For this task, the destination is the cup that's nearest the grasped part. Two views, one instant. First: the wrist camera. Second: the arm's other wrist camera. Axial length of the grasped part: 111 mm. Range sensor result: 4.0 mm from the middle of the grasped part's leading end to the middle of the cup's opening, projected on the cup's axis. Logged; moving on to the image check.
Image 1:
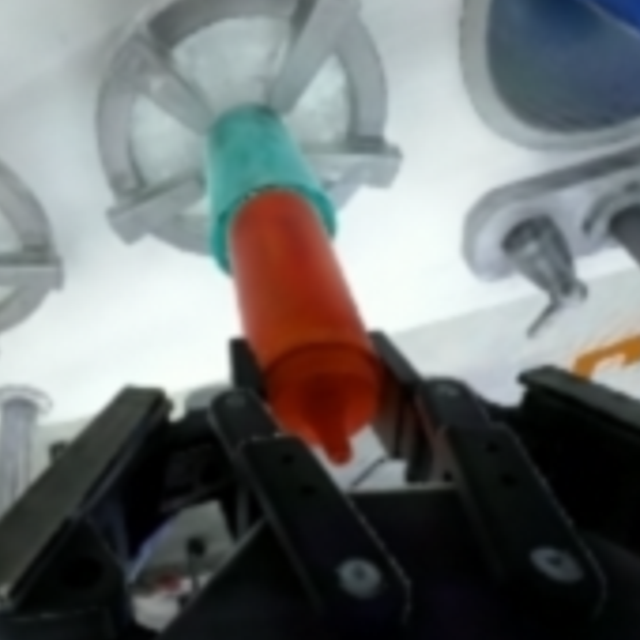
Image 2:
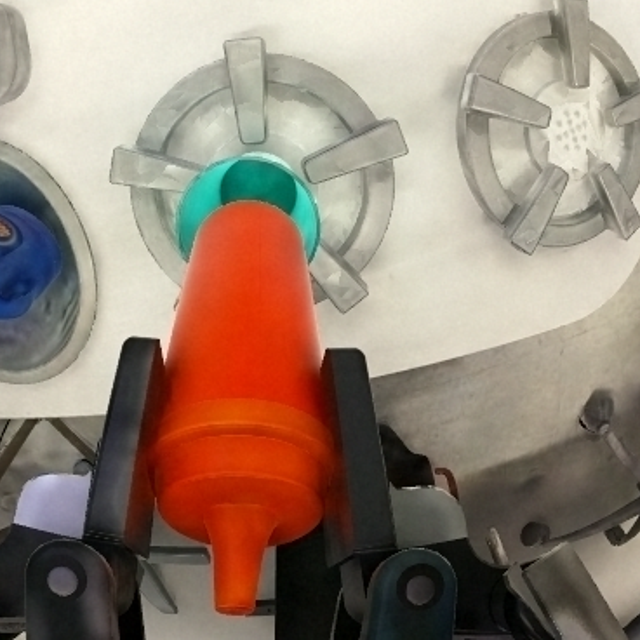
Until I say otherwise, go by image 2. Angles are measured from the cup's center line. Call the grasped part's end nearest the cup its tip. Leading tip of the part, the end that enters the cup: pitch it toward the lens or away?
Away

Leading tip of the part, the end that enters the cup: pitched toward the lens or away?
Toward the lens

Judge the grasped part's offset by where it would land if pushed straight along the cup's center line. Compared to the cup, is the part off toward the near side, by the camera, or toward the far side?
Toward the far side, 5.2 mm.

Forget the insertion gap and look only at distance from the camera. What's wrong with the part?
Too far from the camera.

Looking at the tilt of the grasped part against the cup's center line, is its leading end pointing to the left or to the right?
Left
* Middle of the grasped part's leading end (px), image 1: (274, 234)
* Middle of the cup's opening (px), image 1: (274, 239)
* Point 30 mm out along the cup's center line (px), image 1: (289, 293)
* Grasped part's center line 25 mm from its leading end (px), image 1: (284, 268)
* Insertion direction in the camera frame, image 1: [-0.12, -0.79, 0.60]
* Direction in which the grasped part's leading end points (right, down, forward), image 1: [-0.05, -0.66, 0.75]
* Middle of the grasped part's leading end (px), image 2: (248, 249)
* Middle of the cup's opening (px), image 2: (247, 229)
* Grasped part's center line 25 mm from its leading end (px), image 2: (247, 292)
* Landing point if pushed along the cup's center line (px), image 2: (249, 245)
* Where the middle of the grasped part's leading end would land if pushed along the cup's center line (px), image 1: (272, 227)

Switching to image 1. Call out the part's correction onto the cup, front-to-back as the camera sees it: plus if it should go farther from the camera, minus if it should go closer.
+5.6 mm

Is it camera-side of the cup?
Yes.
